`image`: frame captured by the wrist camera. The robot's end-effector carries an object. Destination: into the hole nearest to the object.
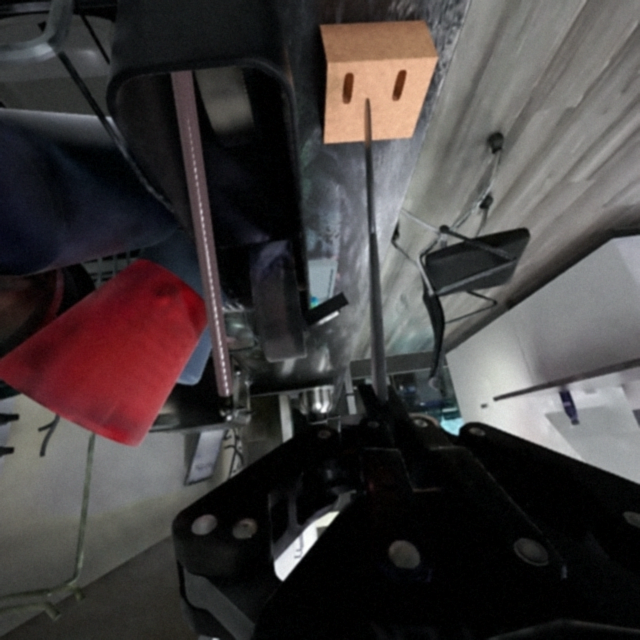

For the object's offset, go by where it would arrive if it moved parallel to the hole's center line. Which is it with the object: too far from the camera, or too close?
Too close to the camera, 6 mm.
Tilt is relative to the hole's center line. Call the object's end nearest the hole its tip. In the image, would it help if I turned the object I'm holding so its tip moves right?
No
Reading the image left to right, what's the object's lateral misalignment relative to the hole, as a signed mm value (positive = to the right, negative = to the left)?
+10 mm
